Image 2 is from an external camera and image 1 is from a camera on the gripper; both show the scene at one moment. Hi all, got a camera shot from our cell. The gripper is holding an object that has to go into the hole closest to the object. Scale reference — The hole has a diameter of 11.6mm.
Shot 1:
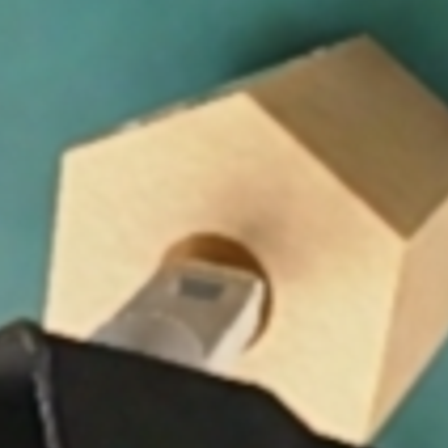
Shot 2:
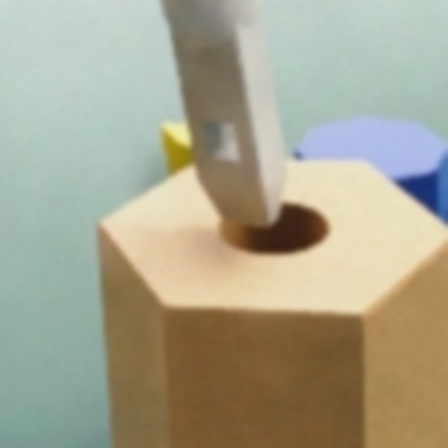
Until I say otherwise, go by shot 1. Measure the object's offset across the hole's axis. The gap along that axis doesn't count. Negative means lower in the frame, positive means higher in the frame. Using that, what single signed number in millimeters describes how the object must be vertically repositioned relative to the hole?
-2 mm
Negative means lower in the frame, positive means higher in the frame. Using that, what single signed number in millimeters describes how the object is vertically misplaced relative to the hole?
+2 mm
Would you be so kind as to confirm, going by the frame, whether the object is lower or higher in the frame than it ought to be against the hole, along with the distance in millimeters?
Higher, 2 mm
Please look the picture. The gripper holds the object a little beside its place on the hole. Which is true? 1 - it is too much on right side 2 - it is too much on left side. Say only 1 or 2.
1
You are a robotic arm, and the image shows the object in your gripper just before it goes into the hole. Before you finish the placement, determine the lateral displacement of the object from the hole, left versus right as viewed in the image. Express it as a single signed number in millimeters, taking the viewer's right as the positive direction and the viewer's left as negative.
+2 mm
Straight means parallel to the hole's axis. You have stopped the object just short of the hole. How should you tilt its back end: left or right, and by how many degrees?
Left, 9°
